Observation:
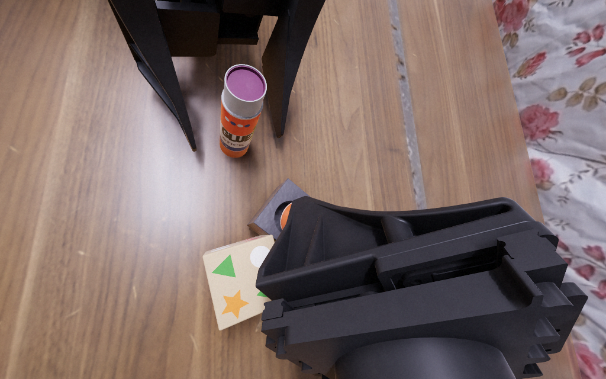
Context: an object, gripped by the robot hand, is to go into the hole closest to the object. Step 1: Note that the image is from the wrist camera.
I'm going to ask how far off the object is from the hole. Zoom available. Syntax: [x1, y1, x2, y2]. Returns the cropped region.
[240, 150, 340, 250]
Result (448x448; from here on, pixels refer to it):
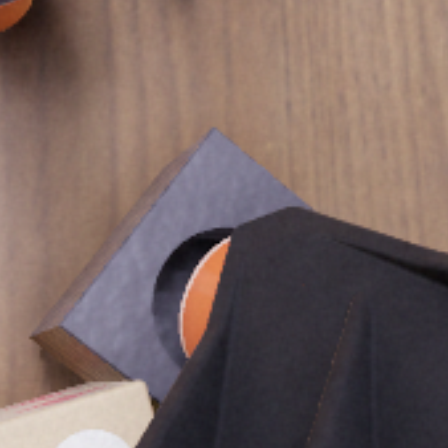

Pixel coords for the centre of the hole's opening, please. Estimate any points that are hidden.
x=229, y=305

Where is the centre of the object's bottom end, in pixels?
x=243, y=307

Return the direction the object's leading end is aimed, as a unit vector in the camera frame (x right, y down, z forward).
[-0.64, -0.17, 0.75]

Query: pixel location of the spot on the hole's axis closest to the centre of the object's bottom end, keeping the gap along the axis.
x=244, y=302

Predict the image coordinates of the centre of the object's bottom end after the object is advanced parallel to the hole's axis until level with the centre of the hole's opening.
x=229, y=310

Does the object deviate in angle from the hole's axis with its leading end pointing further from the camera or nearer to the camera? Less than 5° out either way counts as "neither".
Nearer

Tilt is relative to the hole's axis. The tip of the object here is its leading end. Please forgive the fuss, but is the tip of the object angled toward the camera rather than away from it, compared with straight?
Yes

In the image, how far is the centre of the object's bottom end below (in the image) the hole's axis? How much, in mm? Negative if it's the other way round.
0.8

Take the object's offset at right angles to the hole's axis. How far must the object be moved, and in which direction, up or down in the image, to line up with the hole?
0.8 mm up

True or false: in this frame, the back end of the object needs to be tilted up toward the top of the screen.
True

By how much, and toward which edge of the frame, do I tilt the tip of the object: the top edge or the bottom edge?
24° toward the bottom edge
